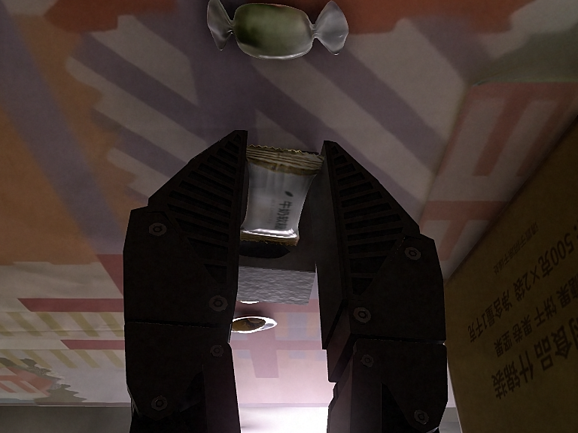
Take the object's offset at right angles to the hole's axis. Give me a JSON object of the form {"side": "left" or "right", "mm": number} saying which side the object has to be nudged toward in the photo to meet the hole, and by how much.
{"side": "left", "mm": 3}

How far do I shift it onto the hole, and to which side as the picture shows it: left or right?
3 mm to the left

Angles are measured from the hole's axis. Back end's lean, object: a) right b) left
a

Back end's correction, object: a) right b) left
b

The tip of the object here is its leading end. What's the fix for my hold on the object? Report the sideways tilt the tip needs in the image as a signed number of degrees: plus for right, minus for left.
4°

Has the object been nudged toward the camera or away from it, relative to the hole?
Away from it

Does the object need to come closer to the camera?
Yes.

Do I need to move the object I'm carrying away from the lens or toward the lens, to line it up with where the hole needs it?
I need to move it toward the lens.
